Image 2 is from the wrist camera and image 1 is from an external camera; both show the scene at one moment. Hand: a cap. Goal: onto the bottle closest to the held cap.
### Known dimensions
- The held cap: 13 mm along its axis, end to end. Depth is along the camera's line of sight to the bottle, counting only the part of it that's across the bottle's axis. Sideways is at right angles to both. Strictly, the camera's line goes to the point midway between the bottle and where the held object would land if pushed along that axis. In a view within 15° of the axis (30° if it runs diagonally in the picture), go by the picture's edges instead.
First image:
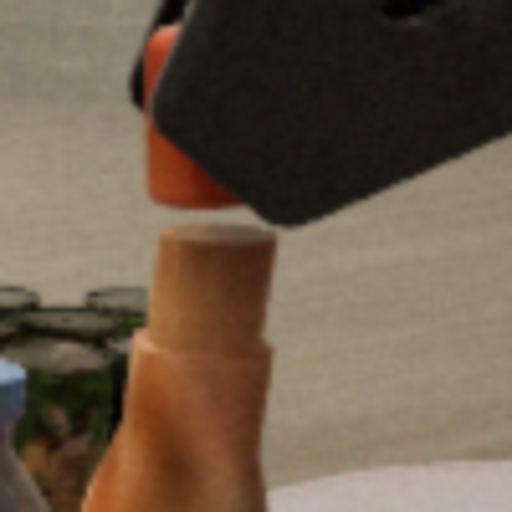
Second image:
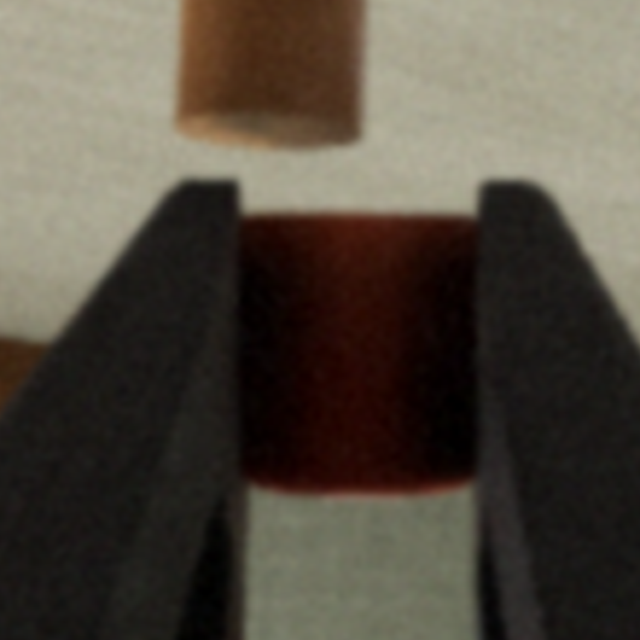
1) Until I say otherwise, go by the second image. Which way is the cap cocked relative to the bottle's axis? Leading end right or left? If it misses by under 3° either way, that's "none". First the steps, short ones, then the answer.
Leading end at (359, 213)
10 mm back along its center line: (358, 418)
If it were straight, that would be at (353, 418)
The difference has a component of 6.0 px right
At about 20.8 px/mm, that's 6.0 / 20.8 = 0.3 mm
Its back end leans asin(0.3 / 10) = 2° that way, so its leading end points left
Answer: none

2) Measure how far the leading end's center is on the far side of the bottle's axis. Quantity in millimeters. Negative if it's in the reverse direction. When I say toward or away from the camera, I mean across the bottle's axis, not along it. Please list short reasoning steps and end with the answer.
The second image: leading end at (359, 213), bottle at (269, 132)
The first image: leading end at (230, 194), bottle at (218, 232)
Let g be the gap along the axis, d the offset away from the second image's camera, and s the offset to the right in the second image
s ≈ 4.5 mm
In the second image it looks 3.8 mm out along the axis: 0.98 g + 0.19 d = 3.8
In the first image it looks 0.5 mm across the axis (right is positive): -0.99 d + 0.13 s = 0.5
Solving: g = 3.9 mm, d = 0.1 mm
Answer: +0.1

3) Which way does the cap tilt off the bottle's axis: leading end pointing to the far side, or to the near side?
near side
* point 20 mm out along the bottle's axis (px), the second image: (254, 542)
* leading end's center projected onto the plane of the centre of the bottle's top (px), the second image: (362, 135)
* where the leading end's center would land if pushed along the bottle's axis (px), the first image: (223, 242)

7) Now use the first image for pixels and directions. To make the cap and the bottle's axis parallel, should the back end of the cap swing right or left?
right

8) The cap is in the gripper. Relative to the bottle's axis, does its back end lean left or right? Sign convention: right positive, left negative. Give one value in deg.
-8
